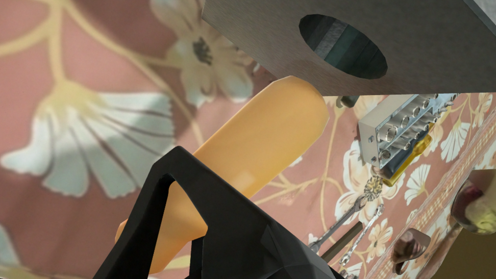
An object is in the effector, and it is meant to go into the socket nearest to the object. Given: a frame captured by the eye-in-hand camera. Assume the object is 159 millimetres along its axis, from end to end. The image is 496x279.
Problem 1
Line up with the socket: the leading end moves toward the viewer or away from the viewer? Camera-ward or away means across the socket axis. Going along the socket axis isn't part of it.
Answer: Toward

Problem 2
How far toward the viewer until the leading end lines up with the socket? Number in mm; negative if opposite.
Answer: 14
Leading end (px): (314, 92)
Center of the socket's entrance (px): (340, 49)
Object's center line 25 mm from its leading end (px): (267, 135)
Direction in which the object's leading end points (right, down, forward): [0.74, -0.67, -0.01]
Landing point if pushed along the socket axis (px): (334, 63)
